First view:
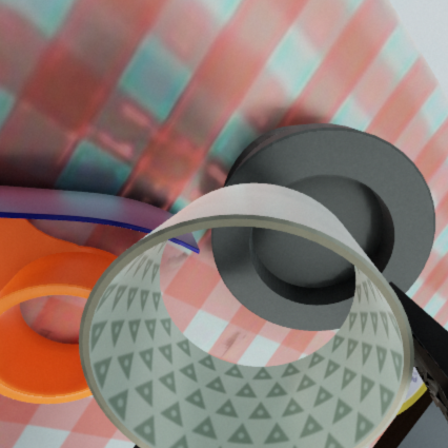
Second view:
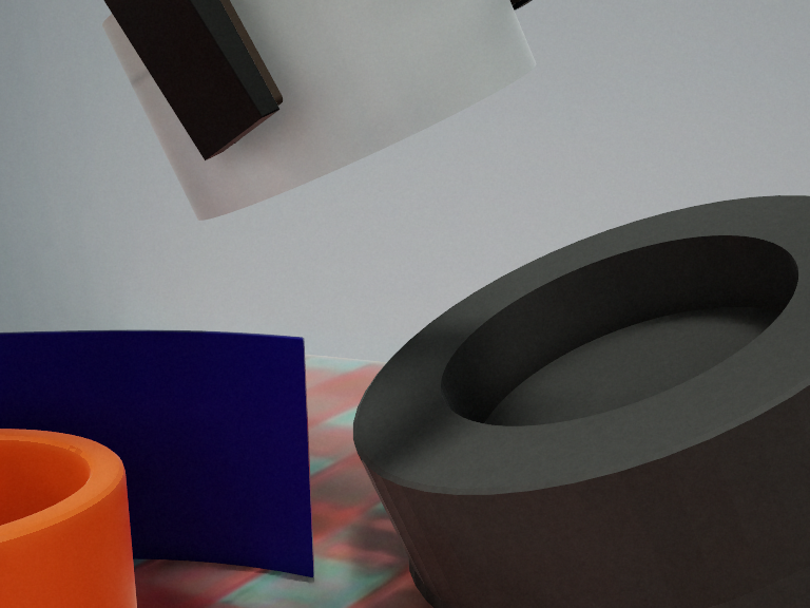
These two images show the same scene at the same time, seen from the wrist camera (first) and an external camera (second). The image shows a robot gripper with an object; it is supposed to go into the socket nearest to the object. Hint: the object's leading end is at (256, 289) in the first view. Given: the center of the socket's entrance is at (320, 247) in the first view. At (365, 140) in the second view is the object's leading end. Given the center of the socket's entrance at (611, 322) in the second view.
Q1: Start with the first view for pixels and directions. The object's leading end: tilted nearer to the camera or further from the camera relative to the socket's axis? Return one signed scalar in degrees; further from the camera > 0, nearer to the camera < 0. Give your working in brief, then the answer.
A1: If it were straight, the object would be seen about 35° from end-on
It's seen about 29° from end-on
Its back end leans 35 - 29 = 6° nearer to the camera, so its leading end points further from the camera
Final answer: +6

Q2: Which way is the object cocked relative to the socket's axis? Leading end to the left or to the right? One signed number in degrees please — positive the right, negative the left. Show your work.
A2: Leading end at (256, 289)
30 mm back along its center line: (250, 338)
If it were straight, that would be at (250, 347)
The difference has a component of 1.4 px to the right
At about 3.38 px/mm, that's 1.4 / 3.38 = 0.4 mm
Its back end leans asin(0.4 / 30) = 1° that way, so its leading end points to the left
Final answer: -1

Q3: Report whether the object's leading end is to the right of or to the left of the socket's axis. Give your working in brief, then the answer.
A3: Leading end at (256, 289), socket at (320, 247)
Gap along the axis ≈ 59.4 mm
Pushed straight in, it lands at (263, 229)
Its miss has a component of 55.0 px to the left
Scale that way ≈ 1.74 px/mm
Offset = 55.0 / 1.74 = 31.6 mm
Final answer: left

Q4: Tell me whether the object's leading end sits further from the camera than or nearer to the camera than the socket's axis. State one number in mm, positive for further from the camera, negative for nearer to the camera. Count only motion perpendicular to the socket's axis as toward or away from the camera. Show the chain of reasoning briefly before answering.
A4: The first view: leading end at (256, 289), socket at (320, 247)
The second view: leading end at (365, 140), socket at (611, 322)
Let g be the gap along the axis, d the offset away from the first view's camera, and s the offset to the right in the first view
s ≈ -31.7 mm
In the first view it looks 8.5 mm out along the axis: 0.46 g + 0.87 d + 0.18 s = 8.5
In the second view it looks 56.1 mm out along the axis: 0.92 g - 0.36 d + 0.13 s = 56.1
Solving: g = 59.5 mm, d = -15.1 mm
Final answer: -15.1

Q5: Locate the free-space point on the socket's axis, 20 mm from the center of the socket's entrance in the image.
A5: (326, 264)

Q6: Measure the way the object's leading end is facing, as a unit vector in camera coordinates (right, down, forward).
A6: [0.03, -0.36, 0.93]

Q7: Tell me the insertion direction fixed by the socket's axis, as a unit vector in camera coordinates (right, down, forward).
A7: [0.03, -0.45, 0.89]

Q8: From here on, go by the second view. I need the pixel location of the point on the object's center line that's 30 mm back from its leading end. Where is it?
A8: (306, 11)

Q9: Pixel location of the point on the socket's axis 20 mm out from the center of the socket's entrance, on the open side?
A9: (580, 244)

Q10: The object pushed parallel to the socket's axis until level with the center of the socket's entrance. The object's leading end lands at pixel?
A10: (467, 371)

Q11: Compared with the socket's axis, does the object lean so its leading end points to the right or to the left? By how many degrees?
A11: right, 1°

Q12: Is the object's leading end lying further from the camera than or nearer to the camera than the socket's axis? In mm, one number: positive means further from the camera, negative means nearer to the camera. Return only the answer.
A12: +5.7

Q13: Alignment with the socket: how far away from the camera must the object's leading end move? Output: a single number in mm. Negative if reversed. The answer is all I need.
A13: -5.7
